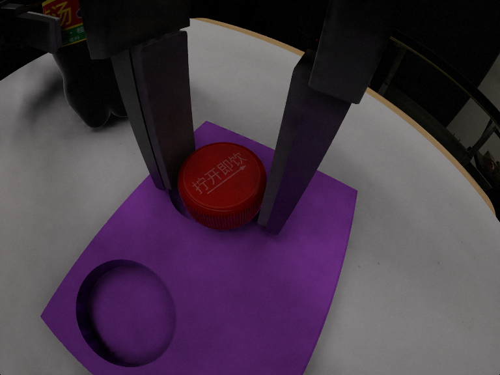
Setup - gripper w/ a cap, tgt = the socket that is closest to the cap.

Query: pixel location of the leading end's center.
(223, 192)
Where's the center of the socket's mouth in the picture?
(213, 183)
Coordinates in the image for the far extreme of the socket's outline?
(215, 151)
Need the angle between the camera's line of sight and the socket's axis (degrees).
37
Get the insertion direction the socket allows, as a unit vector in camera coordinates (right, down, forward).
[-0.15, 0.58, 0.80]
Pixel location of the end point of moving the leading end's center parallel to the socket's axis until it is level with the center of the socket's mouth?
(223, 195)
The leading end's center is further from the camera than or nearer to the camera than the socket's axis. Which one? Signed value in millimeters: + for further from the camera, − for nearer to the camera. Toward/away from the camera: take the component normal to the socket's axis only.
-5
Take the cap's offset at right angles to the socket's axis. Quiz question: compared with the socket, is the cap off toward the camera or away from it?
Toward it
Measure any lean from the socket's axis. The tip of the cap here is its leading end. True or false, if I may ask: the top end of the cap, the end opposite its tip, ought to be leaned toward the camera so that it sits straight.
False
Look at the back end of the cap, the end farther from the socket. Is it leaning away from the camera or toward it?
Toward it
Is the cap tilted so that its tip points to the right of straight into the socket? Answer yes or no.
yes
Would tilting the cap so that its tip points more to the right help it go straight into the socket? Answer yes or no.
no
